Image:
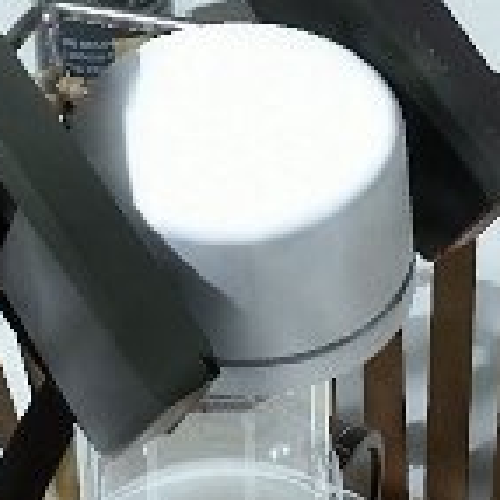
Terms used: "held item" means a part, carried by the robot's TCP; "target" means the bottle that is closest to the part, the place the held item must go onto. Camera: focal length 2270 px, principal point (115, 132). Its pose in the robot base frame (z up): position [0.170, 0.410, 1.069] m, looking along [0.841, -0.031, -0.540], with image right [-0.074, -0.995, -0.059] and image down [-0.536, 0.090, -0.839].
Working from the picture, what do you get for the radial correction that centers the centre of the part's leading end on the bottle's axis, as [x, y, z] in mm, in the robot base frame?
[-0.4, 5.0, 0.0]
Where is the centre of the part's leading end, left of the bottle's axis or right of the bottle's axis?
Right
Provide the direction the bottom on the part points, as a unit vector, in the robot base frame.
[0.13, -0.04, -0.99]
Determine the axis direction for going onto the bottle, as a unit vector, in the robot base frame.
[0.00, 0.00, -1.00]
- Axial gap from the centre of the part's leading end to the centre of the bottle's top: 6.7 mm
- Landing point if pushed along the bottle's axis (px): (251, 332)
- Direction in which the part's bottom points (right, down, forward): [0.09, 0.76, 0.64]
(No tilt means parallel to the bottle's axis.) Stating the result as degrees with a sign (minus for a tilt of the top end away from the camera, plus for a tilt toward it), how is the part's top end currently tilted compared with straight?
+8°
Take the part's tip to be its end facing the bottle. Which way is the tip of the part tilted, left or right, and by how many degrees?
Right, 2 degrees
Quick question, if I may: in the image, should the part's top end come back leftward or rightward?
It should come back 2° rightward.
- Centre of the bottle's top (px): (201, 339)
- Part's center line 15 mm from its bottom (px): (241, 160)
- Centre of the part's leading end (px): (249, 277)
